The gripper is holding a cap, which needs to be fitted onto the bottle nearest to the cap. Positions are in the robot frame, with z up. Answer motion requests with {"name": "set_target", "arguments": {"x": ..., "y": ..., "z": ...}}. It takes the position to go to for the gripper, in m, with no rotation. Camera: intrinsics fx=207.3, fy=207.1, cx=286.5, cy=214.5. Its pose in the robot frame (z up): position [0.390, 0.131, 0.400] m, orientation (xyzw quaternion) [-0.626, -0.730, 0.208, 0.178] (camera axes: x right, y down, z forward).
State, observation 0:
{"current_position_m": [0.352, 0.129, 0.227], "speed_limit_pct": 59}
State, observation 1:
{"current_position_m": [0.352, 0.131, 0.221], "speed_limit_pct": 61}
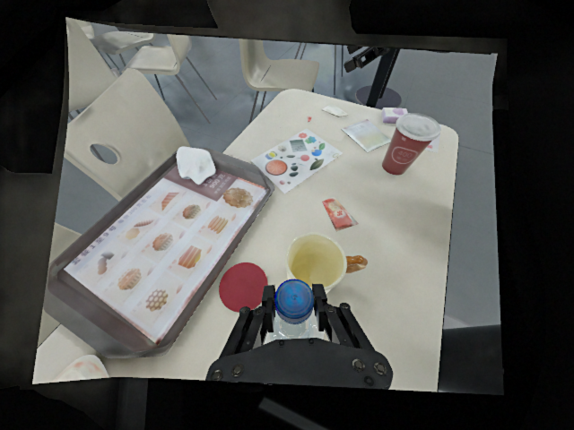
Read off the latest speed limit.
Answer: 61%
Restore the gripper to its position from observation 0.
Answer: {"name": "set_target", "arguments": {"x": 0.352, "y": 0.129, "z": 0.227}}
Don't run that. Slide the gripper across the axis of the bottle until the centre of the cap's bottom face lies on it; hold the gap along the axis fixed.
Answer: {"name": "set_target", "arguments": {"x": 0.363, "y": 0.133, "z": 0.221}}
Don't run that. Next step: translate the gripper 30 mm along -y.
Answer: {"name": "set_target", "arguments": {"x": 0.352, "y": 0.101, "z": 0.221}}
